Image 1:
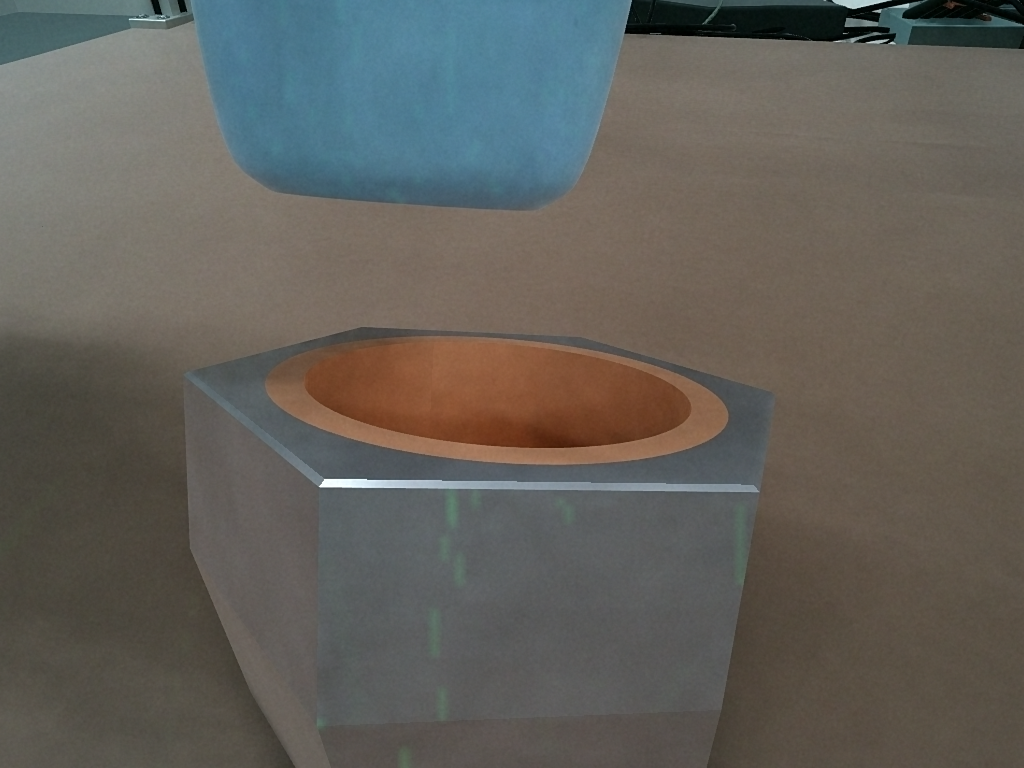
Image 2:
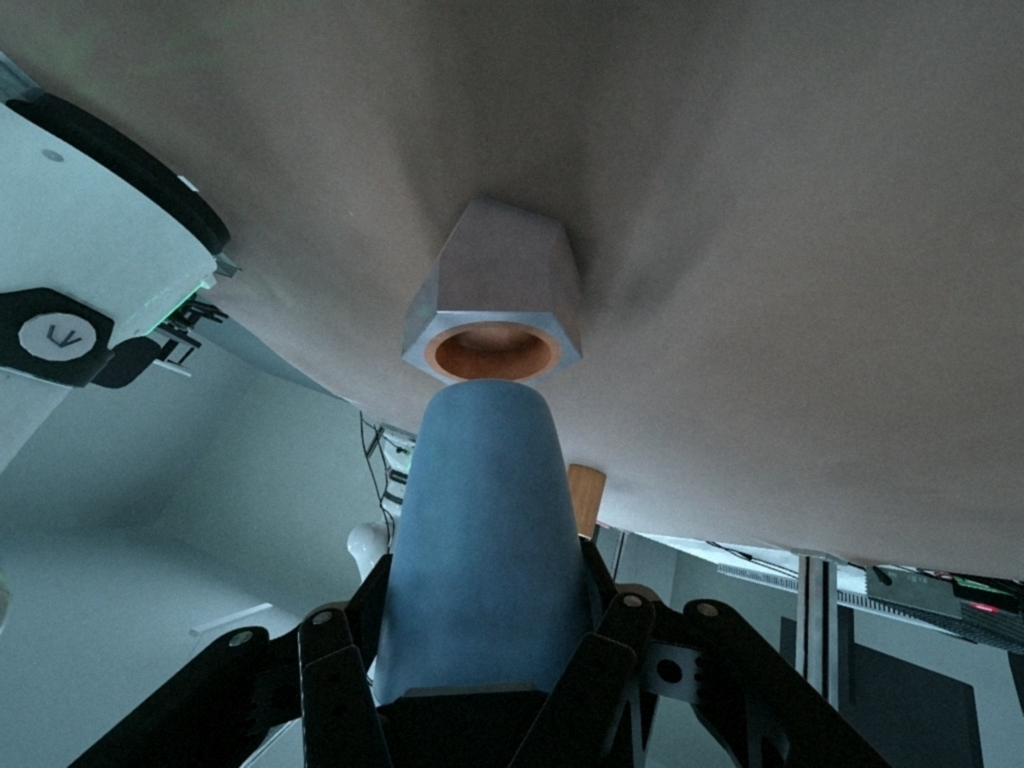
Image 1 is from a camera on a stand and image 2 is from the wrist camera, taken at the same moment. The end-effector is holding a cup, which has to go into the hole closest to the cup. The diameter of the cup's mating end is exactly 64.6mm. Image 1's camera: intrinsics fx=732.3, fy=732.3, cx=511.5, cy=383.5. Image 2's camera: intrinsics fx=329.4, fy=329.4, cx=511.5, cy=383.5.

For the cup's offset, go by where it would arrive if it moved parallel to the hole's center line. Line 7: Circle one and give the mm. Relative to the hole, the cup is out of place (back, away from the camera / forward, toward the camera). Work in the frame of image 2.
Forward, toward the camera, 17.4 mm

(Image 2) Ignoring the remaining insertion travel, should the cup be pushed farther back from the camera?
Yes.

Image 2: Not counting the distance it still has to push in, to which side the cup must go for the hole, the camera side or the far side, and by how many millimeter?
To the far side, 17.4 mm.

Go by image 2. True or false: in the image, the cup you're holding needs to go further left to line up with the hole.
False

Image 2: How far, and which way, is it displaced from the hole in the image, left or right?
3.3 mm left

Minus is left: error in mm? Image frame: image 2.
-3.3 mm
